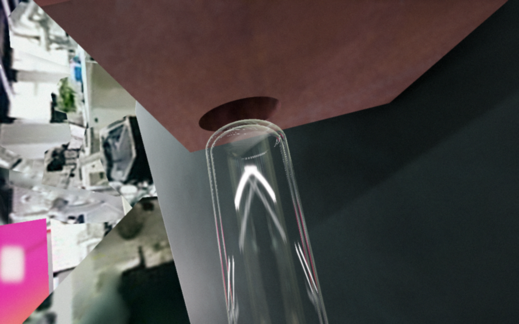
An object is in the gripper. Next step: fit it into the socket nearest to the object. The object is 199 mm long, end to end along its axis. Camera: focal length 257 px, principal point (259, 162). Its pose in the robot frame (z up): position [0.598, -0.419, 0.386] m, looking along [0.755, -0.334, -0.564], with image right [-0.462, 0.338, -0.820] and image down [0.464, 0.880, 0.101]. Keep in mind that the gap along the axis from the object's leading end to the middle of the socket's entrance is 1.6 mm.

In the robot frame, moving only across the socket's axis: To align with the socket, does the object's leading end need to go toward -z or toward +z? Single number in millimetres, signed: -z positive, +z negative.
-1
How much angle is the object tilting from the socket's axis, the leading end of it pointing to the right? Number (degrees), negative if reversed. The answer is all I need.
4
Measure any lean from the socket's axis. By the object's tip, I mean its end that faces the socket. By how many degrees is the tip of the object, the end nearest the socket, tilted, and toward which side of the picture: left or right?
4° to the right
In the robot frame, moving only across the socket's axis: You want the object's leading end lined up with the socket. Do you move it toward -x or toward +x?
-x
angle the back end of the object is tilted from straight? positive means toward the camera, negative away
+4°
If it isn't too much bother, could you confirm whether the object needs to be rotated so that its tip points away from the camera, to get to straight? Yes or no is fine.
No
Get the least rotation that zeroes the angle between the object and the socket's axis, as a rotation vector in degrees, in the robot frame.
[-6, 1, -1]
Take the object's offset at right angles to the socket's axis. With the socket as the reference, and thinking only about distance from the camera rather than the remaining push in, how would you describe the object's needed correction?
Closer to the camera
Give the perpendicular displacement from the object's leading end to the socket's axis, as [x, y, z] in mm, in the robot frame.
[-2.0, 0.3, 1.2]
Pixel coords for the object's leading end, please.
(242, 124)
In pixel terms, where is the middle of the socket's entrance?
(240, 115)
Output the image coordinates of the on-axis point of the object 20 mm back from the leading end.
(256, 201)
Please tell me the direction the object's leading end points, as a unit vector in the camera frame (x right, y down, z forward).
[-0.18, -0.94, 0.28]
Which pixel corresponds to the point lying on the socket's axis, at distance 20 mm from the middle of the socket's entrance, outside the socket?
(261, 193)
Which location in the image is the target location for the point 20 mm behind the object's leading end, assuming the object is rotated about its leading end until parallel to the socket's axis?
(262, 200)
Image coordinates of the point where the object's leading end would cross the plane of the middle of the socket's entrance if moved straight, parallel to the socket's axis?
(240, 119)
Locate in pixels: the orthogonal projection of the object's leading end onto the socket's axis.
(242, 121)
